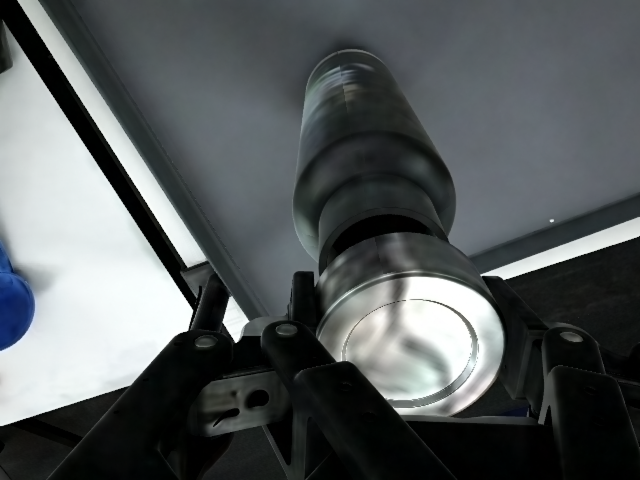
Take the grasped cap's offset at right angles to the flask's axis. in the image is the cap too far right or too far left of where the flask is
too far right

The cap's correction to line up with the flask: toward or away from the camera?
Toward

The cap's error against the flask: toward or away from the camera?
Away

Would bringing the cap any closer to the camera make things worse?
No

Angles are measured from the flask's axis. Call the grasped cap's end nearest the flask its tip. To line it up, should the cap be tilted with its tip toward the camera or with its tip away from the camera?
Tilt it 2° with its tip toward the camera.

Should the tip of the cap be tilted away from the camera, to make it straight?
No

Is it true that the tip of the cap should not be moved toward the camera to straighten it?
No

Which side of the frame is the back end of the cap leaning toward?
Right

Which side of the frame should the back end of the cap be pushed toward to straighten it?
Left
